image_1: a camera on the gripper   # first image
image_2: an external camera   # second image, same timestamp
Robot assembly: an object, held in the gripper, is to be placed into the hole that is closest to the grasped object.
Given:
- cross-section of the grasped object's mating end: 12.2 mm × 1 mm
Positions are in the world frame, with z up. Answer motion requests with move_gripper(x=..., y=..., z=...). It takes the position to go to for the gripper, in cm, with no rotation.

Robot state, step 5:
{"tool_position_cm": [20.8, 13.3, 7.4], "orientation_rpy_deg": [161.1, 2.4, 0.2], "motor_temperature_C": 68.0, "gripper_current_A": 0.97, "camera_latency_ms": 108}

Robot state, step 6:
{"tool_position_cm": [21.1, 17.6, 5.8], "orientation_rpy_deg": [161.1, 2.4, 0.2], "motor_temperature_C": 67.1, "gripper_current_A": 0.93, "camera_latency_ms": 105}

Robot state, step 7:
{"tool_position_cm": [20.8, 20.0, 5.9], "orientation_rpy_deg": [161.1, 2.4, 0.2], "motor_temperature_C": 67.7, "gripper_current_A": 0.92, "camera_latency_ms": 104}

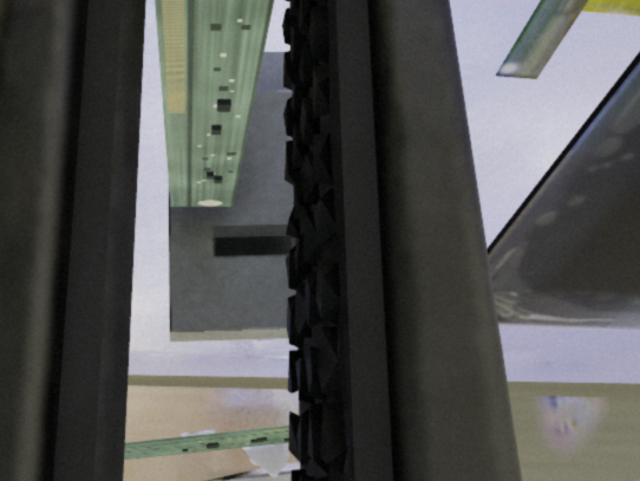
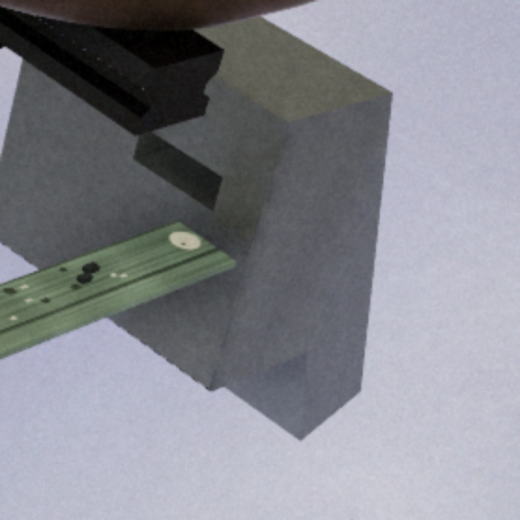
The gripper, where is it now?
[20.8, 20.0, 5.9]
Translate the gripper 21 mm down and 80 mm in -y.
move_gripper(x=20.8, y=12.0, z=3.8)
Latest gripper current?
0.92 A
